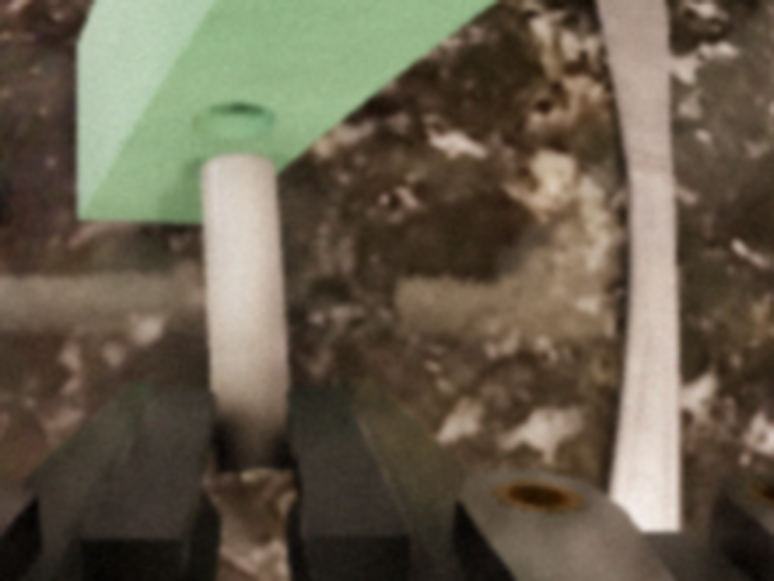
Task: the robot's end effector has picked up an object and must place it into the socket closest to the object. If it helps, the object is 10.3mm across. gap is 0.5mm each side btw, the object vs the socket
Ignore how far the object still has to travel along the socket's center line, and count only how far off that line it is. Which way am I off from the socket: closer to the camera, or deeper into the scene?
Deeper into the scene.

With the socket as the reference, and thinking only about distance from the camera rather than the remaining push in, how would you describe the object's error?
Further from the camera than the target

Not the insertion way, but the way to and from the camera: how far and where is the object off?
7 mm too far from the camera
